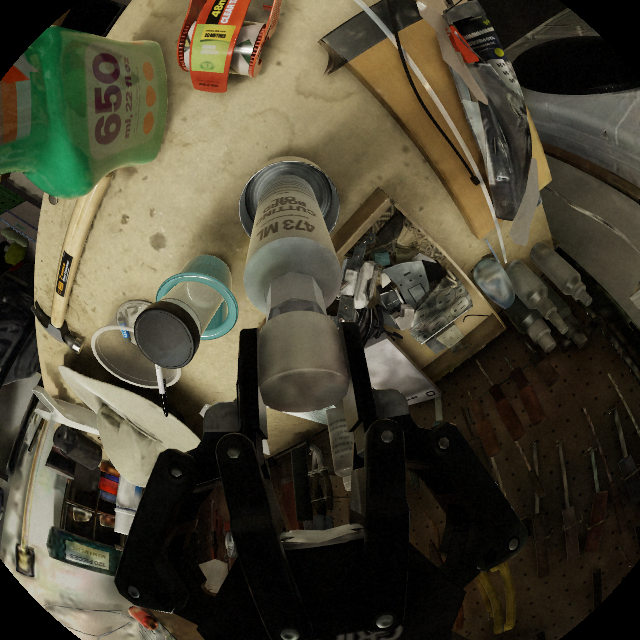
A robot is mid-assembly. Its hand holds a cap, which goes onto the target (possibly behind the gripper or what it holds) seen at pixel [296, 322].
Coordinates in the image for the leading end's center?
[298, 338]

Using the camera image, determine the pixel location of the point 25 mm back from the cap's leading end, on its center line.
[304, 393]

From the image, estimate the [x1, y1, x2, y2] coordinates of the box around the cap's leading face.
[258, 310, 338, 360]

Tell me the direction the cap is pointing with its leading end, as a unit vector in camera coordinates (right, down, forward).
[-0.13, -0.74, 0.67]

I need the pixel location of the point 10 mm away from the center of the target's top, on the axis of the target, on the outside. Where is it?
[297, 338]

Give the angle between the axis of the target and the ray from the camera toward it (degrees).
43°

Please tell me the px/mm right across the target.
2.3

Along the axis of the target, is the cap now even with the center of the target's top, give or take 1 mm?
no

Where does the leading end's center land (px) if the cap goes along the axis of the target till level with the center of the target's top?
[296, 319]

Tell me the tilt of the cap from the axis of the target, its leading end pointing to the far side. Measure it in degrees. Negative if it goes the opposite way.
-5

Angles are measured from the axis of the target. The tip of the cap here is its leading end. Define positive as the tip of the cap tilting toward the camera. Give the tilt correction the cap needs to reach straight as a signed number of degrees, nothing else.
-5

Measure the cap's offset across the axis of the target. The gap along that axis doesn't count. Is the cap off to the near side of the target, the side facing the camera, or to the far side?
near

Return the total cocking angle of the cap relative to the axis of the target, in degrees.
5°
